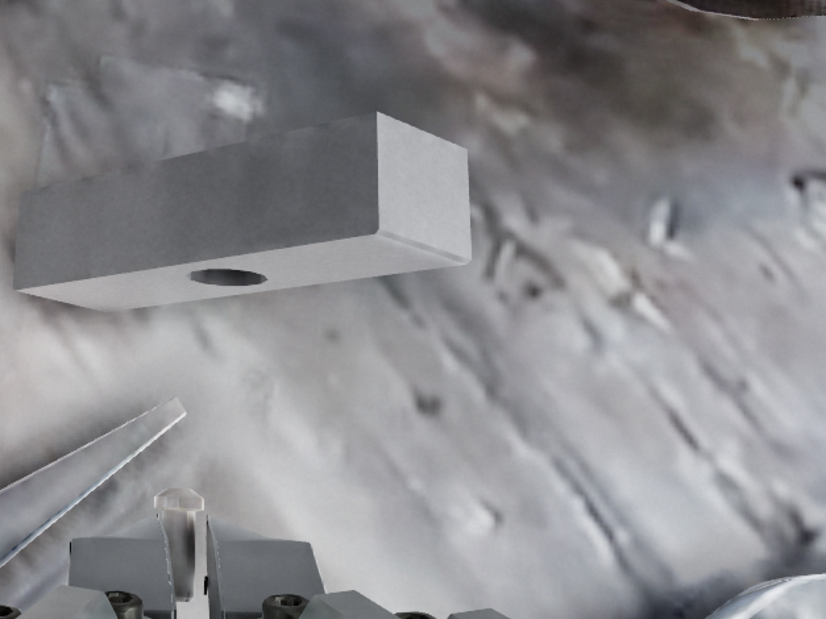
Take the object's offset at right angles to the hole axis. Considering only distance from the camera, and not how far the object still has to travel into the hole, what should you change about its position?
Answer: Move it farther from the camera
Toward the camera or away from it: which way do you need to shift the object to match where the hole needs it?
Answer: Away
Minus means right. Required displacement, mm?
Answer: -6.6 mm
